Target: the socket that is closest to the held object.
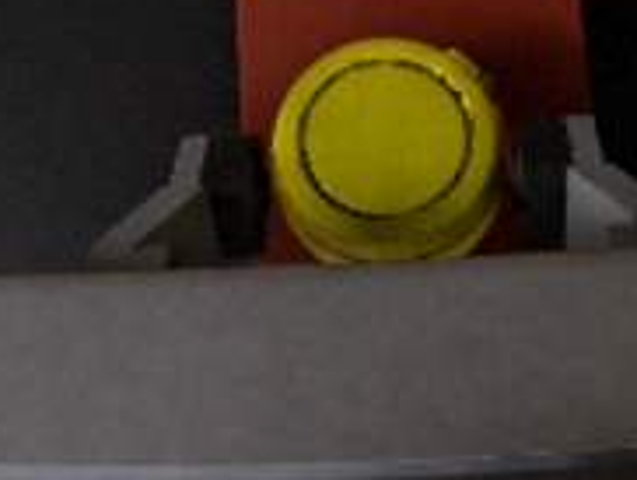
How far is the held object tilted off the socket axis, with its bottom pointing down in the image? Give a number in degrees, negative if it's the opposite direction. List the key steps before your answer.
Bottom at (394, 166)
10 mm back along its center line: (392, 148)
If it were straight, that would be at (392, 158)
The difference has a component of 10.5 px up in the image
At about 5.36 px/mm, that's 10.5 / 5.36 = 2.0 mm
Its top leans asin(2.0 / 10) = 12° that way, so its bottom points down in the image
So: 12

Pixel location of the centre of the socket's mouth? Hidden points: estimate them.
(406, 172)

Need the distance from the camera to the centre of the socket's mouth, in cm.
22.8 cm

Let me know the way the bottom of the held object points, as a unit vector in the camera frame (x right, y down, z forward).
[0.07, 0.34, 0.94]

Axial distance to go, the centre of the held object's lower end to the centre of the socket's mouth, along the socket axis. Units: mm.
Unclear from nearly end-on: roughly 5 to 28 mm. A side view would settle it.

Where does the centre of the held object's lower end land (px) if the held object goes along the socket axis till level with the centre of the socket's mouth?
(396, 175)

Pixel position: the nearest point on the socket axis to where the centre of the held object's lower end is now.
(405, 163)
